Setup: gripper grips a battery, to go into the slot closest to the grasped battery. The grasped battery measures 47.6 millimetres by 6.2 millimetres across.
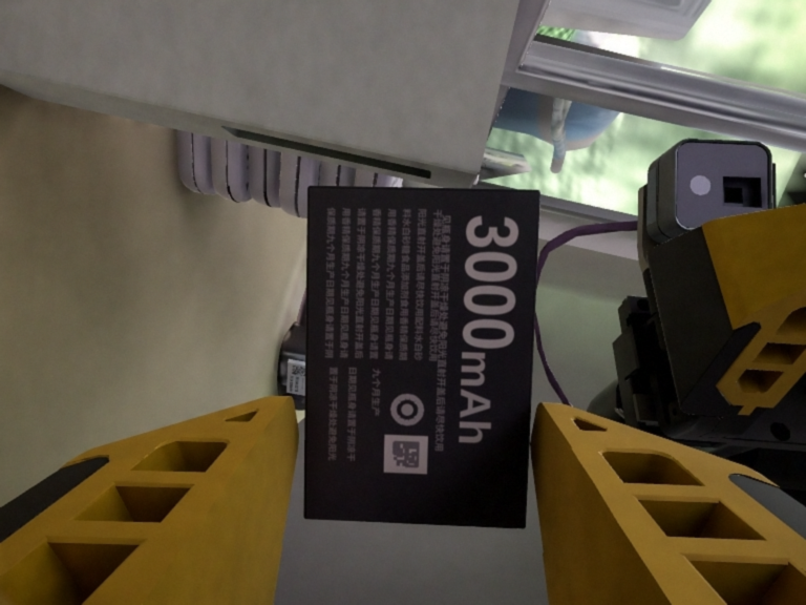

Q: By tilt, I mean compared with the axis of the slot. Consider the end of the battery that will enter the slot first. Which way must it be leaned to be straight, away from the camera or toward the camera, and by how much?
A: Toward the camera, 2°
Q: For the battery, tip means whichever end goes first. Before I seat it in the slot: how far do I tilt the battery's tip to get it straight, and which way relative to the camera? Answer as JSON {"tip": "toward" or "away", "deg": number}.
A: {"tip": "toward", "deg": 2}
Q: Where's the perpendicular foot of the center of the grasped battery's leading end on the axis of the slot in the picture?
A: (323, 177)
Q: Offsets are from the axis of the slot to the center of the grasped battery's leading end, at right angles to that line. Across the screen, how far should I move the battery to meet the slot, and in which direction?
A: 22.1 mm to the left
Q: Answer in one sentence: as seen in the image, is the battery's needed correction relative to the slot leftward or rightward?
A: Its needed correction is leftward.
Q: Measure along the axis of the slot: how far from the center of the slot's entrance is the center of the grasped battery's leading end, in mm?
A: 5.8 mm
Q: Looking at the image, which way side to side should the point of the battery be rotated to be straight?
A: Right
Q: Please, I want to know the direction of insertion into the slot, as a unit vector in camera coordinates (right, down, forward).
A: [0.22, -0.97, -0.08]
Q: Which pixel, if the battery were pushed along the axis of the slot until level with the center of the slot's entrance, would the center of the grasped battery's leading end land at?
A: (429, 161)
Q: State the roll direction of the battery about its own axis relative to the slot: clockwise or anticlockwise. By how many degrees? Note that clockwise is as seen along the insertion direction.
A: clockwise, 1°
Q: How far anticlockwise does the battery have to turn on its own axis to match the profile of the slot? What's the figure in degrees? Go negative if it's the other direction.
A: 1
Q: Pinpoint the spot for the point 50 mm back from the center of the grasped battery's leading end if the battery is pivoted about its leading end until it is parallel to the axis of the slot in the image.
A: (372, 416)
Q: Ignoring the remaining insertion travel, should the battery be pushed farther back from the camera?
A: Yes.
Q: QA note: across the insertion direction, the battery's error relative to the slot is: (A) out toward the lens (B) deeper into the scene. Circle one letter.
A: A
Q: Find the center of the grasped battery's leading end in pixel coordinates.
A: (422, 189)
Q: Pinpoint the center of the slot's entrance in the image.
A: (328, 152)
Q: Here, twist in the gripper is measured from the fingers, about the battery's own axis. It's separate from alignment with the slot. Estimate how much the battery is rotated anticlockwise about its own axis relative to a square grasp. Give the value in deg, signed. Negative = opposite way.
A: 0
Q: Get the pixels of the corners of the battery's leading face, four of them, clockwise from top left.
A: (306, 184), (541, 188), (533, 194), (313, 190)
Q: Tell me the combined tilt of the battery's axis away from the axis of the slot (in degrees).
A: 11°
